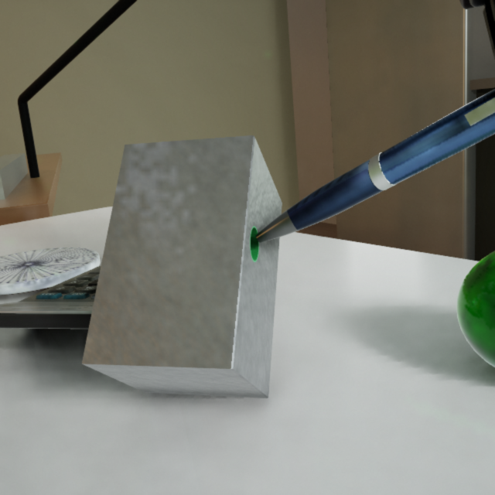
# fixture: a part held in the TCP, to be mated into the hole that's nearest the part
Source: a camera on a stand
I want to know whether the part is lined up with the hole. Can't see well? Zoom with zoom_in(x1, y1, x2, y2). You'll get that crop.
zoom_in(210, 160, 360, 310)
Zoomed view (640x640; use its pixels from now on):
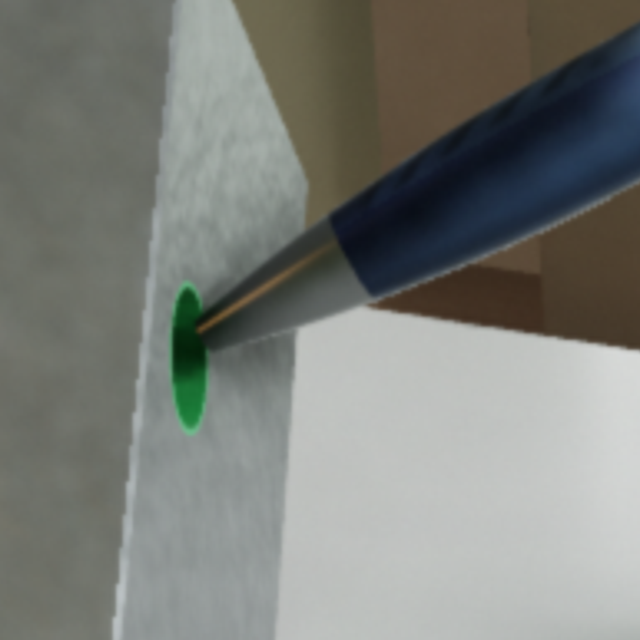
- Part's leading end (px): [204, 336]
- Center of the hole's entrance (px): [189, 358]
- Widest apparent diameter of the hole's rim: 142 px
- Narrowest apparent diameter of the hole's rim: 35 px
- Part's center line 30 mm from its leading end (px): [520, 166]
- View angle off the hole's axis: 76°
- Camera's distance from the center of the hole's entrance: 21.1 cm
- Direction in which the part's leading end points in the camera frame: [-0.86, 0.46, 0.23]
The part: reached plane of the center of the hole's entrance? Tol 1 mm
Yes
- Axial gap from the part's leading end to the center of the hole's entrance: 0.9 mm
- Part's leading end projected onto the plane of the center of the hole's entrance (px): [193, 336]
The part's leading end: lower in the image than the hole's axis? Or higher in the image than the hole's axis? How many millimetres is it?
Higher, 1.8 mm
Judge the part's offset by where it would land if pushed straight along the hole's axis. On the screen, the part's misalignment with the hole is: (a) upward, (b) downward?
(a) upward
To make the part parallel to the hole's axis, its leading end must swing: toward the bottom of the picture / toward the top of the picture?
Up
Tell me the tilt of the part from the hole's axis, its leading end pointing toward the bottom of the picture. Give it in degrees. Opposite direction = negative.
26
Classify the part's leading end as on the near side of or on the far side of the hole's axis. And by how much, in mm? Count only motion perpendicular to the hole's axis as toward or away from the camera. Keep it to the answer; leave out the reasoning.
Far side, 1.5 mm
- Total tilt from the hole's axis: 26°
